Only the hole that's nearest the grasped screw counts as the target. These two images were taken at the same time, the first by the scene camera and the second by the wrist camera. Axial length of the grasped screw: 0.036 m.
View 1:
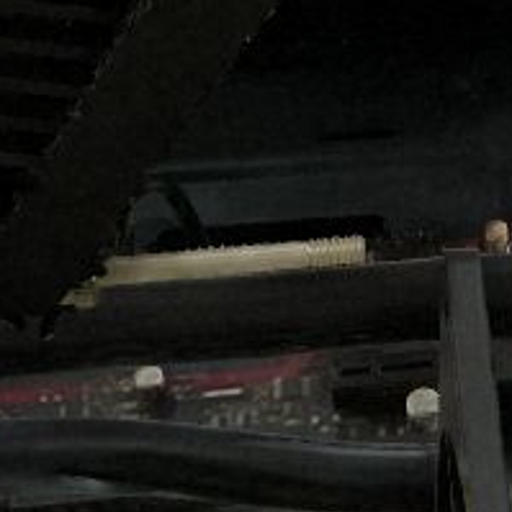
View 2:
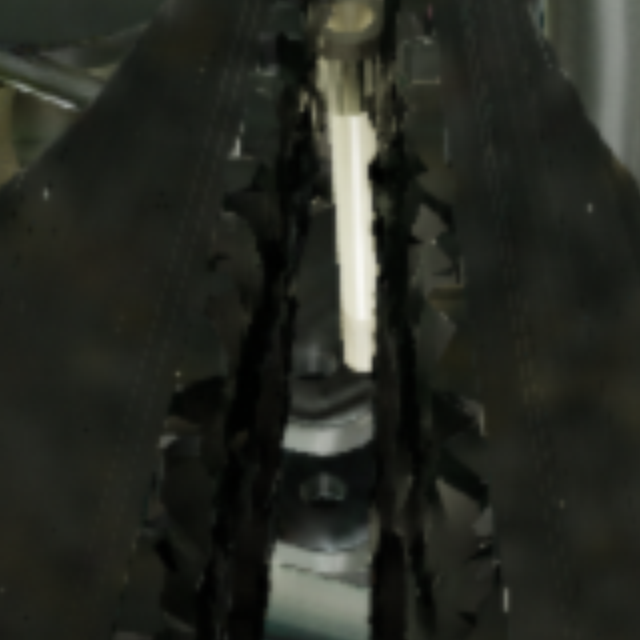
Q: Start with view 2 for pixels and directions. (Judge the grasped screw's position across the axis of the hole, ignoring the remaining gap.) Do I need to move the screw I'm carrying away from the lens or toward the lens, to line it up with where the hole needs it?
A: I need to move it away from the lens.
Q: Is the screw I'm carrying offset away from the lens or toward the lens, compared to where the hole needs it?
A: It's offset toward the lens.
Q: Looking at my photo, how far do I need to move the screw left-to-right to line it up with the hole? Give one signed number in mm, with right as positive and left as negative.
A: -4.5 mm
